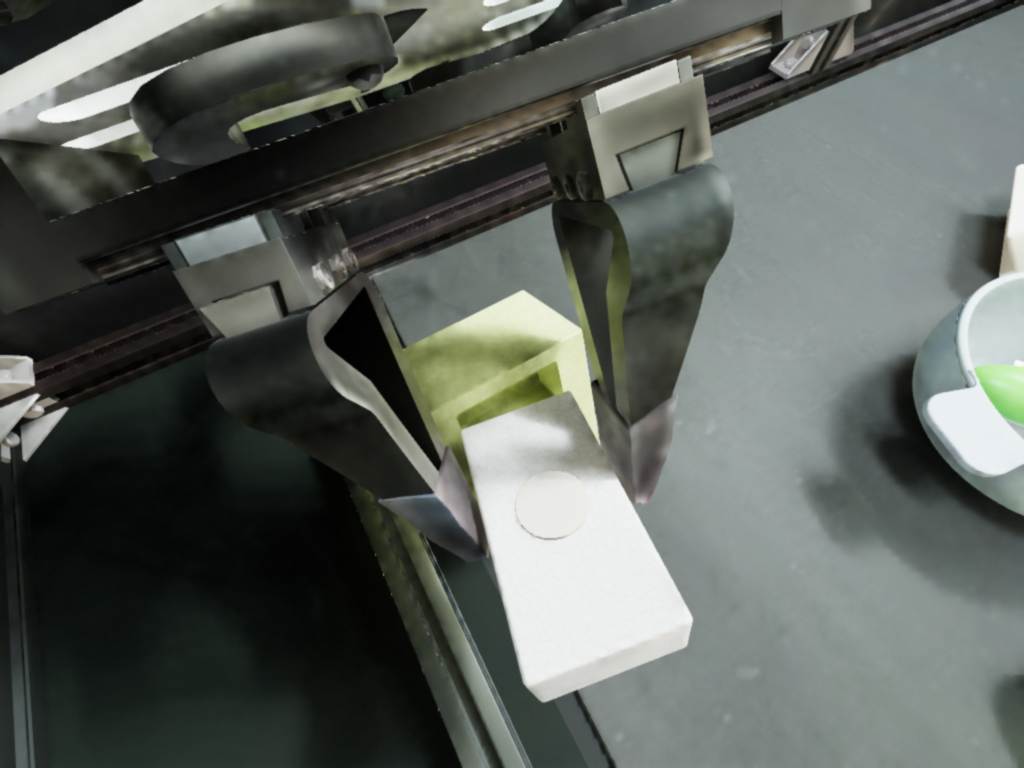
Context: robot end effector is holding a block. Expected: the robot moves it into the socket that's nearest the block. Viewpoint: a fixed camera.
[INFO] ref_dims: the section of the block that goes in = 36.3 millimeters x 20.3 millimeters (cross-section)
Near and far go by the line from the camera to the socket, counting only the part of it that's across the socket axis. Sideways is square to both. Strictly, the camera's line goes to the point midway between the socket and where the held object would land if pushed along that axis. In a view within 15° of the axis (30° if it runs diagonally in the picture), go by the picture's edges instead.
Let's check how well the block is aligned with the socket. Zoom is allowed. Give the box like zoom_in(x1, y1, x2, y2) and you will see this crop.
zoom_in(340, 278, 830, 768)
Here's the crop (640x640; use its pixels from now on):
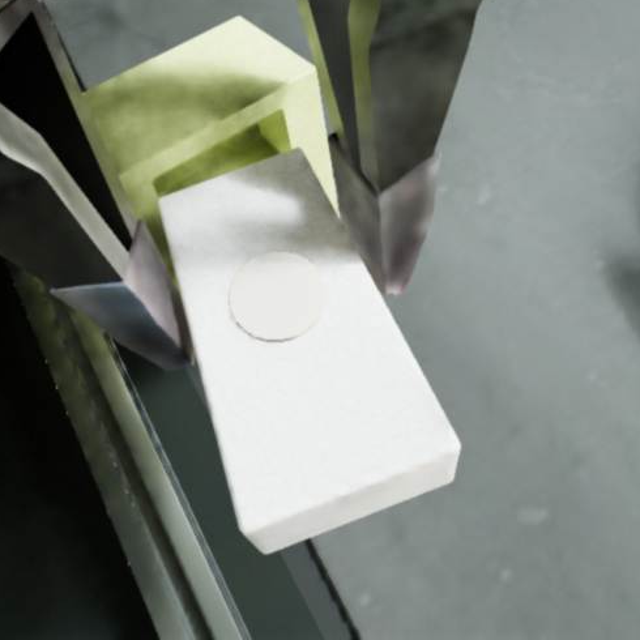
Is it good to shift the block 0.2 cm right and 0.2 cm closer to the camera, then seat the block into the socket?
No. Tilt the block's rear end 15 degrees right, pivoting on its leading end. Then make that move, and guide it straight in.
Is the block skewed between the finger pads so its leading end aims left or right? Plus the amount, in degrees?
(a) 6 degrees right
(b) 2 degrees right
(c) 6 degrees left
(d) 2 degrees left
d
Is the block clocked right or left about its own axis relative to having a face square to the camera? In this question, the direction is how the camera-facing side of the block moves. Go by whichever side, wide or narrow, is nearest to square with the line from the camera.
right
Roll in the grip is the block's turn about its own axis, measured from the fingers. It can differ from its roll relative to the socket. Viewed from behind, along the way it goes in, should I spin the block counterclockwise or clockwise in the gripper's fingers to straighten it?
counterclockwise
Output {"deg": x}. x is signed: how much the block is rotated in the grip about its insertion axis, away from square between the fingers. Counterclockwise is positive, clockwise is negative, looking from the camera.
{"deg": -2}
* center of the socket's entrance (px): (228, 173)
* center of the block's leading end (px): (237, 196)
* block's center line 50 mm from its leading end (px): (312, 390)
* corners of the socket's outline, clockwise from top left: (150, 179), (282, 107), (295, 167), (176, 237)
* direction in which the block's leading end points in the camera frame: [-0.26, -0.65, 0.71]
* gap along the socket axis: 0.6 cm
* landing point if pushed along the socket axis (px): (225, 183)
